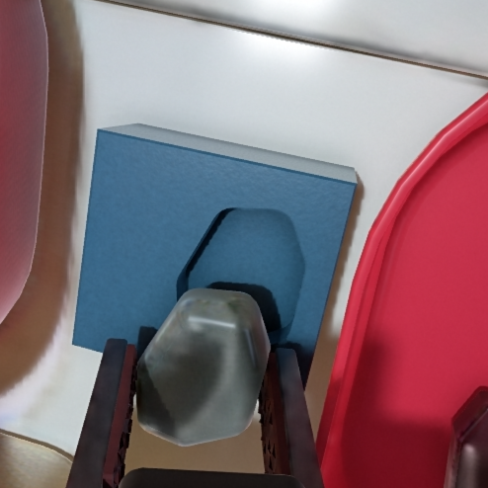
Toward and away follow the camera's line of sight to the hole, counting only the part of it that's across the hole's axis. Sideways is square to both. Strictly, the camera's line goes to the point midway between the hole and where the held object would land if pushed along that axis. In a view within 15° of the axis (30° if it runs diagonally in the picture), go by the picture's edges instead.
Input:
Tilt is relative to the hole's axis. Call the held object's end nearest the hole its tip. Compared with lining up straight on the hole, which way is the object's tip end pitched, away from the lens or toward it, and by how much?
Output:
Toward the lens, 4°
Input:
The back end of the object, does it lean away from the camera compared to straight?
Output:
Yes
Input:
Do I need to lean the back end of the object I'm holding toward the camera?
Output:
Yes.
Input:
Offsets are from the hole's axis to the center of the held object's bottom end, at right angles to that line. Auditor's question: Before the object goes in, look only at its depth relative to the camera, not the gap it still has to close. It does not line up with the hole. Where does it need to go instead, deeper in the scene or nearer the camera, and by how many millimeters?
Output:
Nearer the camera, 20.4 mm
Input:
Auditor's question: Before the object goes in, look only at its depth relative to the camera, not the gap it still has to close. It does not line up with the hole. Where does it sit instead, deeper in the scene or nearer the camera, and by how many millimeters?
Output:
Deeper in the scene, 20.4 mm
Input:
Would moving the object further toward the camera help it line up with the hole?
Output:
Yes
